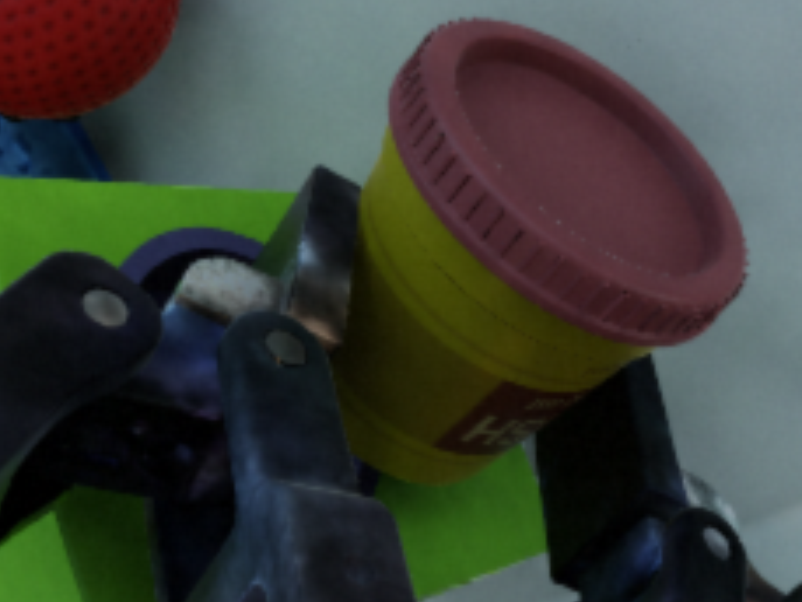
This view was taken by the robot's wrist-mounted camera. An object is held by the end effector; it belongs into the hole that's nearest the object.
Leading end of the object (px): [398, 384]
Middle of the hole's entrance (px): [251, 383]
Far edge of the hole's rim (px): [337, 335]
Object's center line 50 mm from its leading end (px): [592, 152]
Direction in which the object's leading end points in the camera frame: [-0.55, 0.67, 0.51]
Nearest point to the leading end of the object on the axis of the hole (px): [277, 366]
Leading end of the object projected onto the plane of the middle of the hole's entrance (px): [371, 399]
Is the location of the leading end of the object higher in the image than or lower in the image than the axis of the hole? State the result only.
Lower
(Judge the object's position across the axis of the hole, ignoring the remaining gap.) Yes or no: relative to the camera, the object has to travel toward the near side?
Yes
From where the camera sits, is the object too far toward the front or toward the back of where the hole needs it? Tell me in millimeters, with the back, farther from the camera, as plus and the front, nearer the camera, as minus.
+20.2 mm
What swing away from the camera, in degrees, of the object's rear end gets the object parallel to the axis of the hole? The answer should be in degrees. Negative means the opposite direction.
2
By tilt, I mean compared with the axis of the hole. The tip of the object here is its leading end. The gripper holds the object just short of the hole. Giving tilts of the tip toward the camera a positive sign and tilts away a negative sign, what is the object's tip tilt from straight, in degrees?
-2°
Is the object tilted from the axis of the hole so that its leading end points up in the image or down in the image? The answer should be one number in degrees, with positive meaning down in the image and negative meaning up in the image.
15
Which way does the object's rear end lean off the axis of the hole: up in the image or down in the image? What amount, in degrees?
Up, 15°
